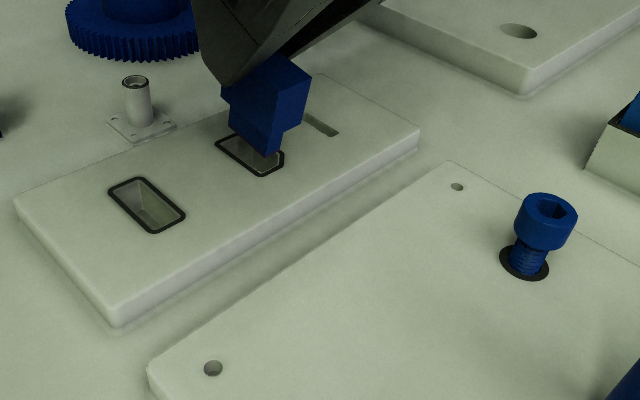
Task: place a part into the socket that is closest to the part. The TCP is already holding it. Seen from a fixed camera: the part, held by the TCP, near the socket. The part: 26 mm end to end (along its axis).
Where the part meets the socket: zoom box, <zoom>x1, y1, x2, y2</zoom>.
<zoom>190, 0, 400, 210</zoom>
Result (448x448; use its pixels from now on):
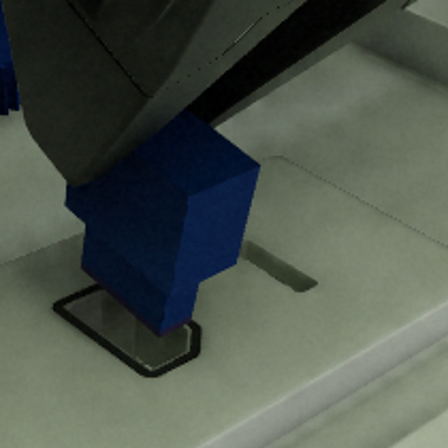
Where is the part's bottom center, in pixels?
(140, 291)
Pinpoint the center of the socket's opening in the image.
(132, 323)
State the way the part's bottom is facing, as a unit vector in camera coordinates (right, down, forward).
[-0.21, 0.65, 0.73]
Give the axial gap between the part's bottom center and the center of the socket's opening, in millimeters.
6.4 mm
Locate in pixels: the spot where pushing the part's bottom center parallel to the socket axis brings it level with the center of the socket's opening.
(140, 329)
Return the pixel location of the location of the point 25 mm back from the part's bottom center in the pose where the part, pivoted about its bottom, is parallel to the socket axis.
(143, 125)
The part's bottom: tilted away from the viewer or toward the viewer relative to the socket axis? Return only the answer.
away
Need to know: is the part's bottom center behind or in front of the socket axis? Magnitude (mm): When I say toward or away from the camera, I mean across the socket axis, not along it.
in front, 1.3 mm
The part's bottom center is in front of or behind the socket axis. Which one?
in front
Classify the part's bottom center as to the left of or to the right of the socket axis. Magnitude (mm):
right, 1.1 mm
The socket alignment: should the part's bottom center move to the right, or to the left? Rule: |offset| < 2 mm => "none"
none
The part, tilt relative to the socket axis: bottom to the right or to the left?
left
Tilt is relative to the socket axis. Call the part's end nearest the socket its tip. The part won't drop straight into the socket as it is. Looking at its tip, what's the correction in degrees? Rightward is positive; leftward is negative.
+6.4°
